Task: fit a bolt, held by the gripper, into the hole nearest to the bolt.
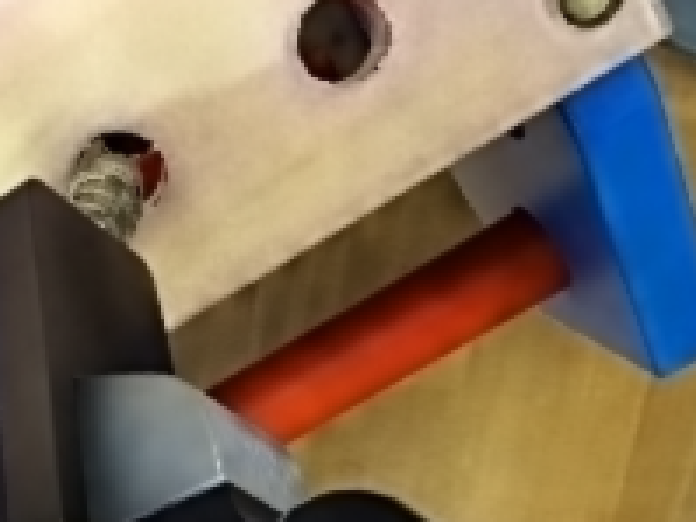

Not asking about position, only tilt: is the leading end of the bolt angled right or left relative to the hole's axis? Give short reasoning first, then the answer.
Leading end at [117, 176]
10 mm back along its center line: [105, 201]
If it were straight, that would be at [116, 182]
The difference has a component of 11.7 px left
At about 6.73 px/mm, that's 11.7 / 6.73 = 1.7 mm
Its tail end leans asin(1.7 / 10) = 10° that way, so its leading end points right
So: right
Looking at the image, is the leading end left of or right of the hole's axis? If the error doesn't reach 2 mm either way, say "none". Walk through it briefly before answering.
Leading end at [117, 176], hole at [120, 175]
Gap along the axis ≈ 4.2 mm
Pushed straight in, it lands at [117, 173]
Its miss has a component of 3.6 px left
Scale that way ≈ 6.16 px/mm
Offset = 3.6 / 6.16 = 0.6 mm
So: none
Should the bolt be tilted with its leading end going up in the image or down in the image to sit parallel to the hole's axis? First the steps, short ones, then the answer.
Leading end at [117, 176]
10 mm back along its center line: [105, 201]
If it were straight, that would be at [116, 182]
The difference has a component of 19.5 px down in the image
At about 6.73 px/mm, that's 19.5 / 6.73 = 2.9 mm
Its tail end leans asin(2.9 / 10) = 17° that way, so its leading end points up in the image
So: down
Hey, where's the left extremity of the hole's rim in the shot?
[76, 175]
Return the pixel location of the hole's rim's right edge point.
[164, 175]
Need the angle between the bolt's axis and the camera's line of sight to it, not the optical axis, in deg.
25 deg
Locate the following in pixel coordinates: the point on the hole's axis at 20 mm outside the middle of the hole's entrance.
[120, 189]
